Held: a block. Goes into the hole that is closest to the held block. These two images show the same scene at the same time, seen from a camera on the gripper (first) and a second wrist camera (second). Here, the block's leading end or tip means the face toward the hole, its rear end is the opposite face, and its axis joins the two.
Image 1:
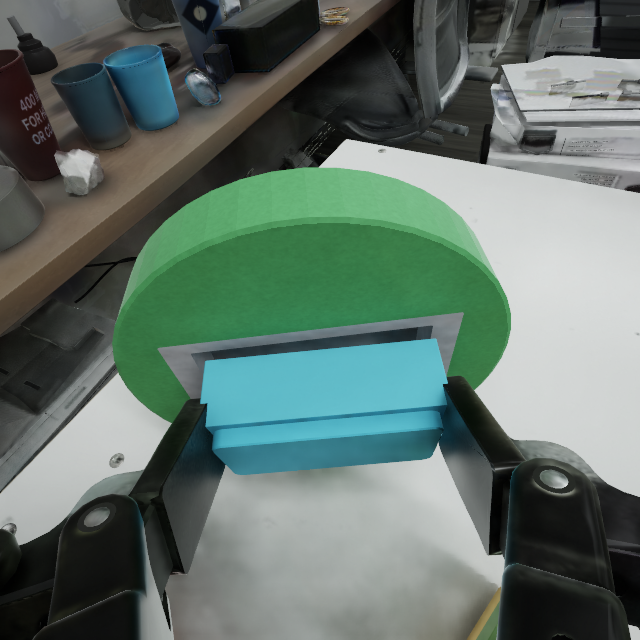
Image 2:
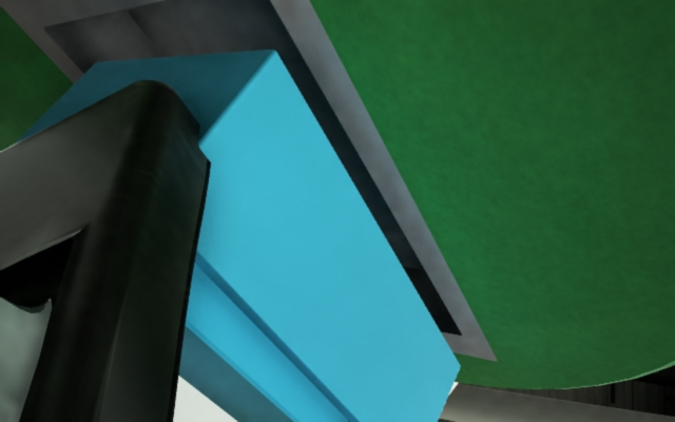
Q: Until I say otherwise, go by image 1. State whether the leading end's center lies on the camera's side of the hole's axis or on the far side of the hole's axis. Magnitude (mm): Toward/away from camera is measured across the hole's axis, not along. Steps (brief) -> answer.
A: Image 1: leading end at [323, 375], hole at [317, 374]
Image 2: leading end at [302, 233], hole at [282, 203]
Let g be the gap along the axis, d the offset away from image 1's camera, and s the offset to the right in image 1
s ≈ 2.0 mm
In image 1 it looks 0.6 mm out along the axis: 0.85 g + 0.53 d = 0.6
In image 2 it looks 4.7 mm across the axis (right is positive): -0.72 d + 0.69 s = 4.7
Solving: g = 3.6 mm, d = -4.6 mm
Final answer: 4.6 mm to the camera's side
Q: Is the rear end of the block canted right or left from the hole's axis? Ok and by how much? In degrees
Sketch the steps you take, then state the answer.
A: Leading end at [323, 375]
20 mm back along its center line: [328, 440]
If it were straight, that would be at [330, 438]
The difference has a component of 1.8 px left
At about 3.64 px/mm, that's 1.8 / 3.64 = 0.5 mm
Its rear end leans asin(0.5 / 20) = 1° that way, so its leading end points right
Final answer: 1° left
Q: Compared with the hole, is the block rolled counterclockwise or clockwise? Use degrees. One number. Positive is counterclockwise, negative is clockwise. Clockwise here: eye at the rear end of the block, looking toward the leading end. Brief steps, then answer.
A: Across its leading end, its midline runs from [220, 385] to [429, 366]
Matched to the hole, that would run from [220, 385] to [429, 366]
So it's rolled about 0°
Final answer: 0
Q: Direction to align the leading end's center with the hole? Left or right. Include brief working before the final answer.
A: Leading end at [323, 375], hole at [317, 374]
Gap along the axis ≈ 3.6 mm
Pushed straight in, it lands at [322, 366]
Its miss has a component of 6.5 px right
Scale that way ≈ 3.18 px/mm
Offset = 6.5 / 3.18 = 2.0 mm
Final answer: left
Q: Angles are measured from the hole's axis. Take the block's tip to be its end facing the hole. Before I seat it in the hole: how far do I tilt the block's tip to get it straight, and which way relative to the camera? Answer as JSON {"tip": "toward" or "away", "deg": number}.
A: {"tip": "away", "deg": 5}
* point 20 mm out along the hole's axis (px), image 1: [322, 433]
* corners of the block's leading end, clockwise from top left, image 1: [204, 360], [436, 338], [423, 388], [234, 406]
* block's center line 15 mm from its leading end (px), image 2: [246, 321]
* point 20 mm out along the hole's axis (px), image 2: [217, 320]
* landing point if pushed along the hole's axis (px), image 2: [312, 214]
